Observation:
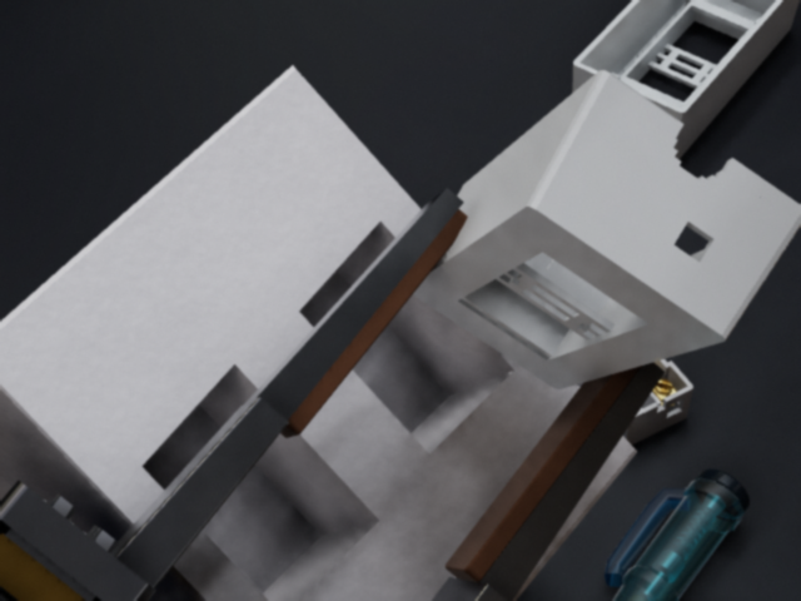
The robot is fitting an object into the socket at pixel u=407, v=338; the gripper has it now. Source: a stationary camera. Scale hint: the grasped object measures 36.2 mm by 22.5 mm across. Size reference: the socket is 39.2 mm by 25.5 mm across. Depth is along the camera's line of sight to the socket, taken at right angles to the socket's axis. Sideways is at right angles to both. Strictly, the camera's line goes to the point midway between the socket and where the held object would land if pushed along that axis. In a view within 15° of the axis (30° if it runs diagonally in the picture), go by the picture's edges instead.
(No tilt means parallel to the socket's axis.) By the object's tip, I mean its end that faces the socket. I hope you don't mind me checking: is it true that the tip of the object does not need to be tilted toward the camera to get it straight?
No
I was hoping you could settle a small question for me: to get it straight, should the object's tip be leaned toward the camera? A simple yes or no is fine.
Yes
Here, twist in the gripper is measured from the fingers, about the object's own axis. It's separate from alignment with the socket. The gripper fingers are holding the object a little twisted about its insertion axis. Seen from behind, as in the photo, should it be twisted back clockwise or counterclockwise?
Clockwise
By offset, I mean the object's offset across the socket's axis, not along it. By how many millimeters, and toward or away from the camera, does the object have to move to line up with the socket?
14.7 mm toward the camera.
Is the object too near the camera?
No
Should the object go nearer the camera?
Yes
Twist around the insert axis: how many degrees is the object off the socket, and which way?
13°, counterclockwise
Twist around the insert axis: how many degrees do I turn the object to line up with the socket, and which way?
13°, clockwise
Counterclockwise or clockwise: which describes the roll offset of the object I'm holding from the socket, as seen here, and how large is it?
Counterclockwise, 13°.
